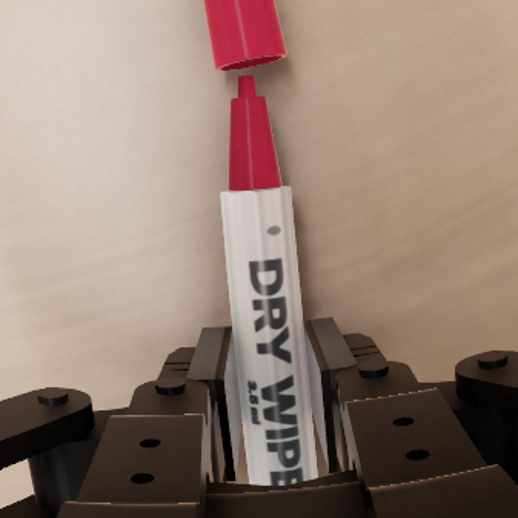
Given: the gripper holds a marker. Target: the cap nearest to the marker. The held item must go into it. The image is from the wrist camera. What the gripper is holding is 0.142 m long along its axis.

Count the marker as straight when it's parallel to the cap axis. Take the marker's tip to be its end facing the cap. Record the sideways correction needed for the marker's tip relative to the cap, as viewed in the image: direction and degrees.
Left, 6.9°

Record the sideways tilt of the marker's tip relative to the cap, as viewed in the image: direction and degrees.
Right, 6.9°

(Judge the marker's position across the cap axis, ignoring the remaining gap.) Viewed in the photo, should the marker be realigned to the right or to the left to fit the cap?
Right

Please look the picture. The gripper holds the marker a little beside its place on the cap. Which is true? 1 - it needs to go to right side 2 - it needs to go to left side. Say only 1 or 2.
1

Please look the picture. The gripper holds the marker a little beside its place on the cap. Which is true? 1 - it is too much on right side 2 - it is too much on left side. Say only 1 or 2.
2
